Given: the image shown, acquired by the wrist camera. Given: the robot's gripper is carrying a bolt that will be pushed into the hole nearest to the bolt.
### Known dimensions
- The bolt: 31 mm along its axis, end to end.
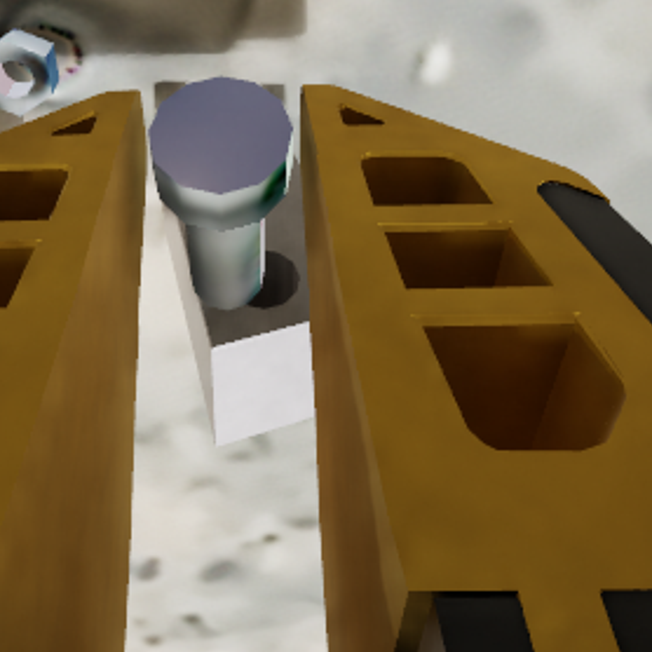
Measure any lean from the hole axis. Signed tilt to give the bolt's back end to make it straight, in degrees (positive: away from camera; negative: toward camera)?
+16.3°
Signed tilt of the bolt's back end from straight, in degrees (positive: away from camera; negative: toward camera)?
-16.3°
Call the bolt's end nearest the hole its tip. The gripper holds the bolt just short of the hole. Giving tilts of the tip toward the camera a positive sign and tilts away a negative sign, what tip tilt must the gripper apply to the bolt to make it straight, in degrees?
+16.3°
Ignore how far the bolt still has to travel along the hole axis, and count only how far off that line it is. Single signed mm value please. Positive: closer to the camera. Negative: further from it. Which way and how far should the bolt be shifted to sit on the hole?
-13.0
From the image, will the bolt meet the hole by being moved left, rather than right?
No
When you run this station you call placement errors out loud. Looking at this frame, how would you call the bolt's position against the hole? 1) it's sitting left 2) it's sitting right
1
